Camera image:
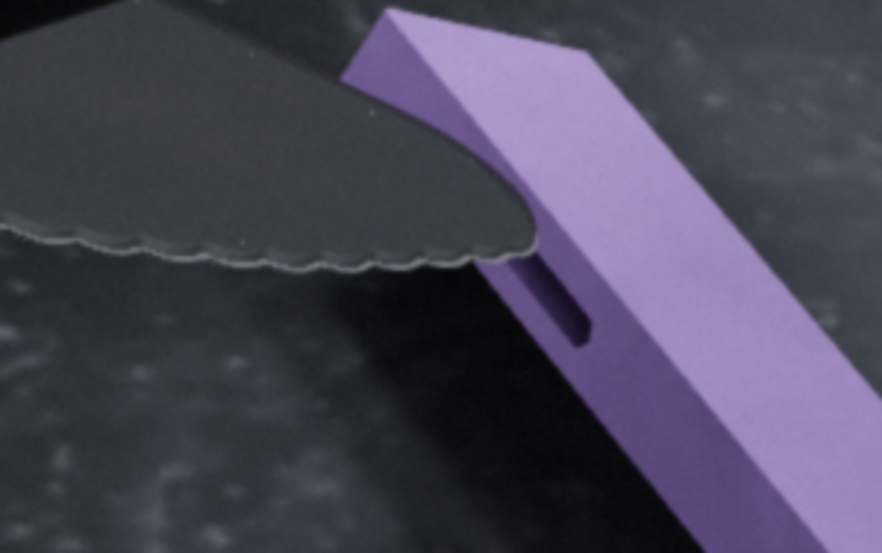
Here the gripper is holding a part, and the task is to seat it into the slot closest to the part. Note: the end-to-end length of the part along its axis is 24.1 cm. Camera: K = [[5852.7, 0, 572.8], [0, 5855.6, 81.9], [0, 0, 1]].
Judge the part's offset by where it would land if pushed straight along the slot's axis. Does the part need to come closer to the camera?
No.
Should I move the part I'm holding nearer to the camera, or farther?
I should move it farther.
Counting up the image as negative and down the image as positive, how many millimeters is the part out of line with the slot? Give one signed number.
-5.8 mm
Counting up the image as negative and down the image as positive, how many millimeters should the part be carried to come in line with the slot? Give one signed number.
+5.8 mm
